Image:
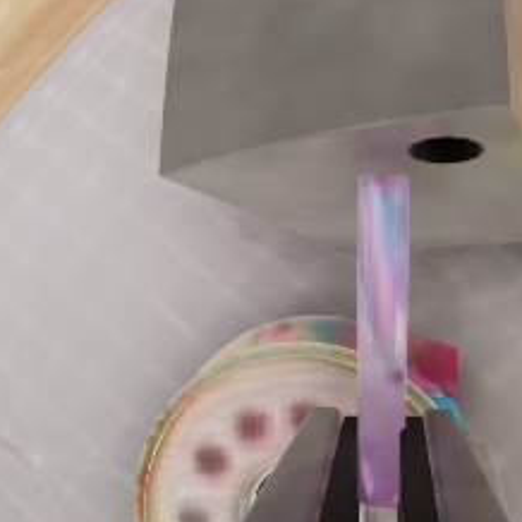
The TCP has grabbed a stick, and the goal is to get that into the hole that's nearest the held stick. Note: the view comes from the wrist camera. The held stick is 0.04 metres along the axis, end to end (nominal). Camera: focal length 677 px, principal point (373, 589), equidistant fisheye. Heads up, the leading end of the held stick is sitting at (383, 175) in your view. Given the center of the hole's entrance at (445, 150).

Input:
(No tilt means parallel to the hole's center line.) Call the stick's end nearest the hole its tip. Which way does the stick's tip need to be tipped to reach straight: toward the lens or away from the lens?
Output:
Away from the lens, by 14°.
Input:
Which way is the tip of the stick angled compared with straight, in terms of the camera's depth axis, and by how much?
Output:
Toward the camera, 14°
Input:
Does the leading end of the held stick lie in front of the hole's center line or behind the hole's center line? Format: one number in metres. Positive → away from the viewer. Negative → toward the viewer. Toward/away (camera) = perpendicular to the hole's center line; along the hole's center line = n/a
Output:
0.0019
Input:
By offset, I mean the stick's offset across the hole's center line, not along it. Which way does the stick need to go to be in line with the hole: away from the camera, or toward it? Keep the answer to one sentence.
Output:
It needs to go toward the camera.
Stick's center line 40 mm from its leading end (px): (380, 496)
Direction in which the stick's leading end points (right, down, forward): [0.01, -0.88, -0.47]
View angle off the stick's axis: 83 deg
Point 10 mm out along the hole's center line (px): (447, 230)
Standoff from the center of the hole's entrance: 0.0026 m
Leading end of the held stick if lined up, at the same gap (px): (446, 170)
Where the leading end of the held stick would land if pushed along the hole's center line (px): (383, 156)
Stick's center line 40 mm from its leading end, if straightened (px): (383, 515)
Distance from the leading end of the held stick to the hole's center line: 0.0073 m
